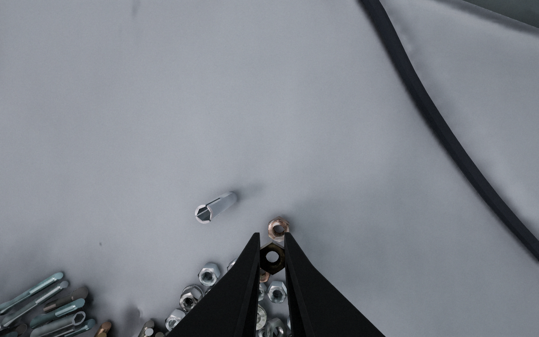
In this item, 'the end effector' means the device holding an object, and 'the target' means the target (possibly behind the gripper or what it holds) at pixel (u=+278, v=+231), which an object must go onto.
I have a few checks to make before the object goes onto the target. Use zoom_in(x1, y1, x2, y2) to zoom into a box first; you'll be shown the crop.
zoom_in(230, 190, 330, 290)
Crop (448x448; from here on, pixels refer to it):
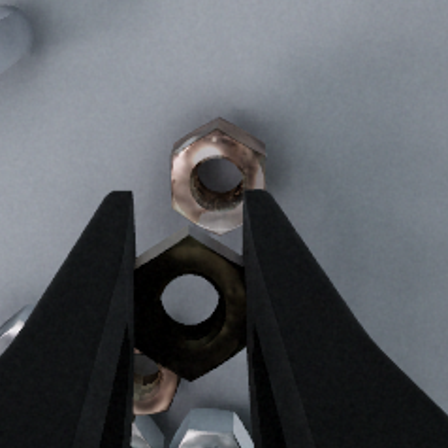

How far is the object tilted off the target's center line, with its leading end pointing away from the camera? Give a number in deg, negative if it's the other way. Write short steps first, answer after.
If it were straight, the object would be seen about 28° from end-on
It's seen about 16° from end-on
Its back end leans 28 - 16 = 12° towards the camera, so its leading end points away from the camera
So: 12

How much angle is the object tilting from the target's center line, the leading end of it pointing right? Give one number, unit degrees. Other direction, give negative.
-4

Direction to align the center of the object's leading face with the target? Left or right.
Right

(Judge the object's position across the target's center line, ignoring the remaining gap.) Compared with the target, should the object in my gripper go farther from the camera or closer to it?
It should go closer to the camera.

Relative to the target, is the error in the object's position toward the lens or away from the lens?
Away from the lens
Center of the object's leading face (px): (189,291)
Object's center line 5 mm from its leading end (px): (189,303)
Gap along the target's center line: 28.1 mm
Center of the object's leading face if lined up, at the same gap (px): (206,265)
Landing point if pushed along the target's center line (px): (205,205)
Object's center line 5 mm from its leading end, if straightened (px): (186,311)
